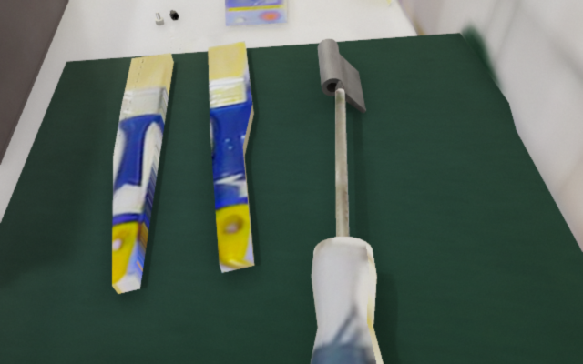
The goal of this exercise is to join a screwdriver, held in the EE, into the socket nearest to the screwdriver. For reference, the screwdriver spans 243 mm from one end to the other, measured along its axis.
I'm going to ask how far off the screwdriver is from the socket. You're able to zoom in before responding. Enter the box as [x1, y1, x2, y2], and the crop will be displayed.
[270, 30, 370, 130]
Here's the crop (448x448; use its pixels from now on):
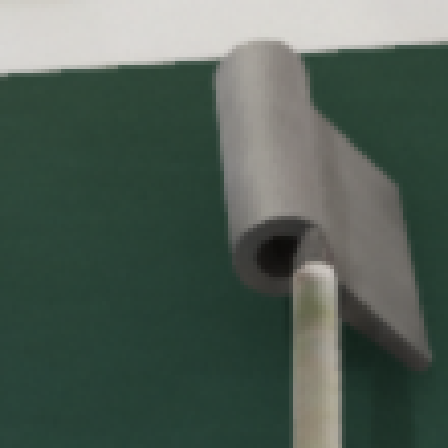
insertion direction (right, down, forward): [-0.02, -0.77, 0.64]
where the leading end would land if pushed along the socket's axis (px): (312, 220)
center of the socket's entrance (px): (282, 256)
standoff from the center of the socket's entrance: 2.6 mm
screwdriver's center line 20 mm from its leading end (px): (317, 328)

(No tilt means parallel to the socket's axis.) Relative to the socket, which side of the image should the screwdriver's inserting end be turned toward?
Left

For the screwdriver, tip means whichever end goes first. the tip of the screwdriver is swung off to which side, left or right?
right

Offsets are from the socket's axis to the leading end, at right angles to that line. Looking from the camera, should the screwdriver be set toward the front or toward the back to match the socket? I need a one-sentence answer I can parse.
It should be set toward the back.

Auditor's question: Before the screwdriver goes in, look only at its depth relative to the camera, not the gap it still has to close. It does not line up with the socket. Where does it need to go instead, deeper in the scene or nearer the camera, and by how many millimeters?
Deeper in the scene, 5.4 mm
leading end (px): (314, 232)

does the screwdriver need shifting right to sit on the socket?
no

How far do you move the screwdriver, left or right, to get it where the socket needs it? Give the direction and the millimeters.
4.7 mm left
